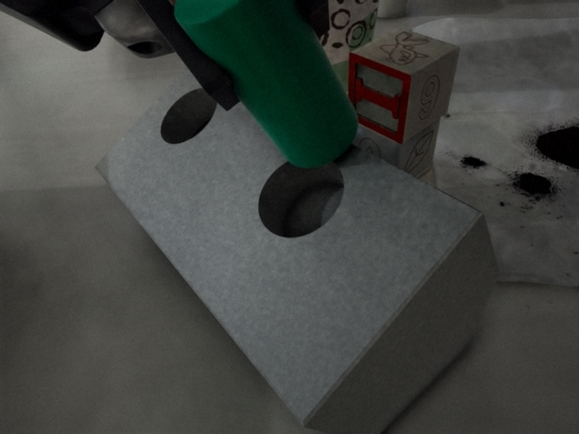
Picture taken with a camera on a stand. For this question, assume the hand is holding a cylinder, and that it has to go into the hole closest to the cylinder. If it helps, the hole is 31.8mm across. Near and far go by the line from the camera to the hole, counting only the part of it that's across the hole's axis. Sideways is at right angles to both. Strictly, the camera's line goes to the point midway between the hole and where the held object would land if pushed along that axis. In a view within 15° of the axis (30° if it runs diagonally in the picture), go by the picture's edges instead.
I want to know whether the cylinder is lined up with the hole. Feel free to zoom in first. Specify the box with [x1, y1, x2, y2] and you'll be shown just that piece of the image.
[210, 0, 540, 330]
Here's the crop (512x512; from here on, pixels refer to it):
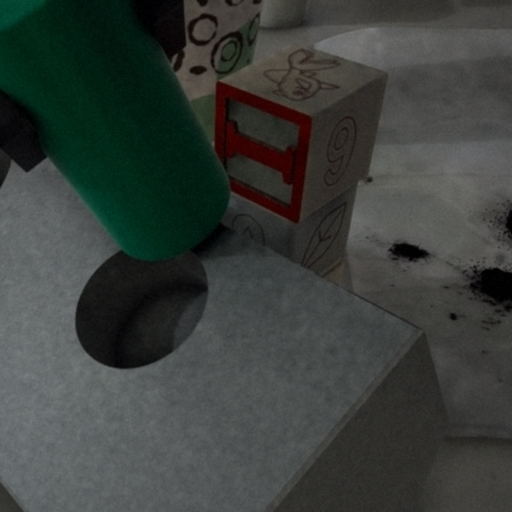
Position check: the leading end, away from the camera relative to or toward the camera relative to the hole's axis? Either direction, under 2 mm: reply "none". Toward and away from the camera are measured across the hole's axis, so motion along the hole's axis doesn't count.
away
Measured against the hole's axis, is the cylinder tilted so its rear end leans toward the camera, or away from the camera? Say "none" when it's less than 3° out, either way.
none
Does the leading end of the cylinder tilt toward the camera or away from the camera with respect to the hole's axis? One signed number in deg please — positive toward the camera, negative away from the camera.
1.2
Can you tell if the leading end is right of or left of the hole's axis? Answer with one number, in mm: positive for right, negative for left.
18
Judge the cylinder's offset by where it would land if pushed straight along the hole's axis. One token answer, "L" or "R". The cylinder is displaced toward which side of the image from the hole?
R
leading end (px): (169, 207)
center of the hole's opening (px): (138, 301)
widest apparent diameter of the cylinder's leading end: 130 px
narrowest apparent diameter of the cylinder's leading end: 90 px
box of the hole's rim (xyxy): [75, 239, 207, 368]
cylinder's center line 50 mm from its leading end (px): (47, 21)
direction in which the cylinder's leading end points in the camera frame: [0.46, 0.48, 0.75]
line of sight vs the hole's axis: 41.7°
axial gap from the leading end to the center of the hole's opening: 2 mm
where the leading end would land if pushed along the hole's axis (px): (173, 212)
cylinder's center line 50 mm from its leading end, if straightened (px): (47, 25)
